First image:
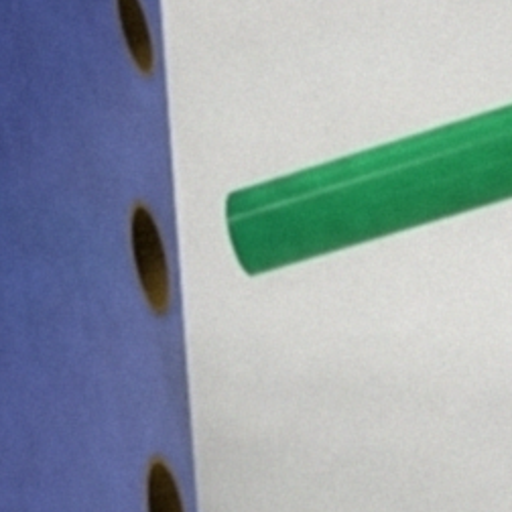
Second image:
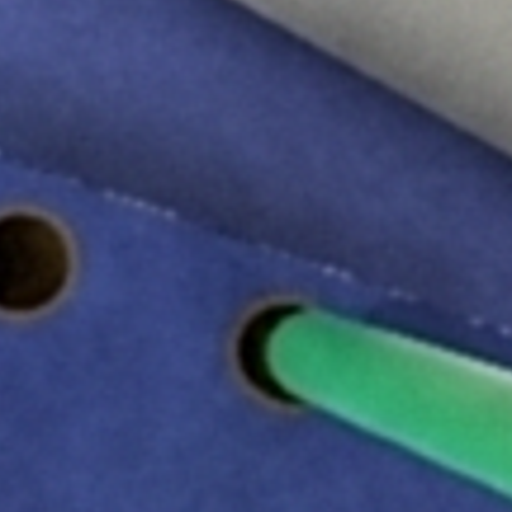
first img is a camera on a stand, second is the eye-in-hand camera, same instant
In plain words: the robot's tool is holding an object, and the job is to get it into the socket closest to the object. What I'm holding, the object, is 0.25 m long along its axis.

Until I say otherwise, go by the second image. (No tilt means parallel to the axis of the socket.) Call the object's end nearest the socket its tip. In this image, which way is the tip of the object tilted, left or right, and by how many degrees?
Right, 1.8 degrees
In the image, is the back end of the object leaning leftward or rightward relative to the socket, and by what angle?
Leftward, 1.8°
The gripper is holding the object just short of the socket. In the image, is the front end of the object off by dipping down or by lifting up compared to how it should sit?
up
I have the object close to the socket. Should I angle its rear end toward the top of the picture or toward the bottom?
Top
